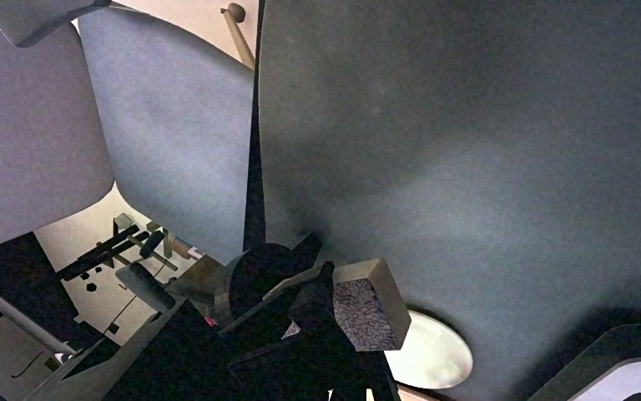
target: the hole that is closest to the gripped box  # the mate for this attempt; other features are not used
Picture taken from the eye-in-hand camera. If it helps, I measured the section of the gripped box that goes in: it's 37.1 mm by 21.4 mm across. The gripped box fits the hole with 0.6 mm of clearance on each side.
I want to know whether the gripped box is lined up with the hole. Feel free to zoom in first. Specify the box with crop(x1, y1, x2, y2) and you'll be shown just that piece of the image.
crop(170, 141, 430, 401)
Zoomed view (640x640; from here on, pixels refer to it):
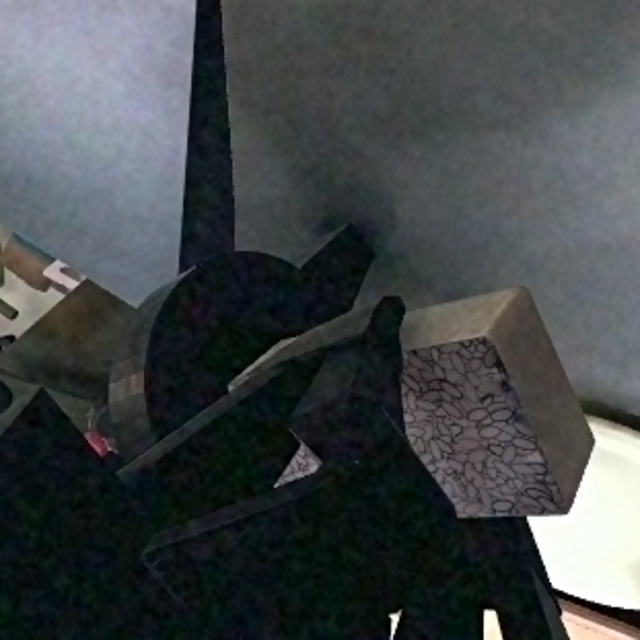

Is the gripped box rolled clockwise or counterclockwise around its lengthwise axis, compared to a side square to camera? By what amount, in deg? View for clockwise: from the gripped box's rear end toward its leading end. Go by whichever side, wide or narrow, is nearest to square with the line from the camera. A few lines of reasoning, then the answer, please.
Across its leading end, its midline runs from (252, 361) to (314, 492)
Square to the camera, that would run from (278, 351) to (289, 509)
So it's rolled about 29° counterclockwise
Answer: counterclockwise, 29°

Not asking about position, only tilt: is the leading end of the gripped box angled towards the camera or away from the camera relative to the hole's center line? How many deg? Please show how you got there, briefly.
If it were straight, the gripped box would be seen about 38° from end-on
It's seen about 44° from end-on
Its rear end leans 44 - 38 = 6° away from the camera, so its leading end points towards the camera
Answer: towards, 6°

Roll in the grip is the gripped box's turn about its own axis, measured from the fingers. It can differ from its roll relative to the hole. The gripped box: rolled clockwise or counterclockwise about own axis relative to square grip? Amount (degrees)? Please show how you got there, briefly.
Across its leading end, its midline runs from (252, 361) to (314, 492)
Square in the fingers, that would run from (241, 373) to (322, 478)
So it's rolled about 14° clockwise
Answer: clockwise, 14°

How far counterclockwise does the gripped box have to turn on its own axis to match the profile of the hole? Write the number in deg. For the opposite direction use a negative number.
14

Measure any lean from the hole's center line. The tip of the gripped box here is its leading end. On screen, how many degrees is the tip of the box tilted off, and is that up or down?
4°, up

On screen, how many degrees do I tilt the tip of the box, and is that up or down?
4°, down

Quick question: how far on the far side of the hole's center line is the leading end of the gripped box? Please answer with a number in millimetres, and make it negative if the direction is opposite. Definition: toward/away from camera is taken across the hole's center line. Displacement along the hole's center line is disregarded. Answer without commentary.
-4.8

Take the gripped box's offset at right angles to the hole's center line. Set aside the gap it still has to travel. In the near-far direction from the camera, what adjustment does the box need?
Move it farther from the camera.

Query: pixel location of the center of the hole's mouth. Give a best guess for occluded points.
(267, 377)

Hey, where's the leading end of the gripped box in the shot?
(283, 427)

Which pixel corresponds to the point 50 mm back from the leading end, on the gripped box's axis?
(447, 406)

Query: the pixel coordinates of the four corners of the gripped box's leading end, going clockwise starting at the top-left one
(224, 385), (278, 340), (336, 465), (289, 522)

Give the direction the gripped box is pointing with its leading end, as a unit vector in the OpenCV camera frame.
[-0.77, 0.31, 0.56]

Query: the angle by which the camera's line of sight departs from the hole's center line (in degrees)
38°

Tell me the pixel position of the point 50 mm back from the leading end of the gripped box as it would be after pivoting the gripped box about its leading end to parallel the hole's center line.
(430, 392)
